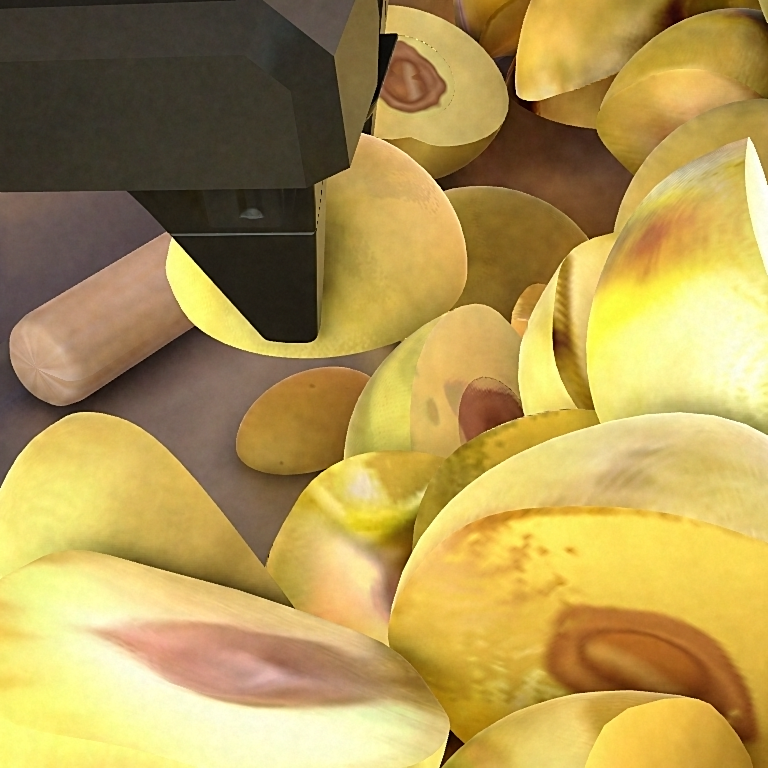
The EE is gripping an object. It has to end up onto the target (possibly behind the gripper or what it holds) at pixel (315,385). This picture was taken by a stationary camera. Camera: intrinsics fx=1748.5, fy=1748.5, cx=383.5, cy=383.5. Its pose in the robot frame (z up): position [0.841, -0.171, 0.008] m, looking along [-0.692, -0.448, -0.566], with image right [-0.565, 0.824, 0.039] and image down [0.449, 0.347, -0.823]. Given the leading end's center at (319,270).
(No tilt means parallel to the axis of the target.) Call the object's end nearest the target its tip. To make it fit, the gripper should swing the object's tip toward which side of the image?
Right

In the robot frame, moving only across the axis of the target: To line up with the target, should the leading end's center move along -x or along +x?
-x

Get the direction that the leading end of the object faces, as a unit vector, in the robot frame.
[-0.01, -0.09, -1.00]

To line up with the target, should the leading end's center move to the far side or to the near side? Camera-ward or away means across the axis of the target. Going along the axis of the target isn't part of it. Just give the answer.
Far side

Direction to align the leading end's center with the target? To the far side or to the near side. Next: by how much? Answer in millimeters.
3.1 mm to the far side

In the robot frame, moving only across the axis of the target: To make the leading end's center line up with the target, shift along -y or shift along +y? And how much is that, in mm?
2.0 mm -y

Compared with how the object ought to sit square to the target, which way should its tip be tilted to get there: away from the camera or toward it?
Toward it
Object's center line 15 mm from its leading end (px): (325,212)
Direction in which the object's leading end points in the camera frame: [-0.11, 0.78, 0.61]
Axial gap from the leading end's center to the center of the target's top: 32.4 mm
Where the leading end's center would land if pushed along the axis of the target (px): (317,393)
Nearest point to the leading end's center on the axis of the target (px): (318,263)
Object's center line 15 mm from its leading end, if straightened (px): (320,209)
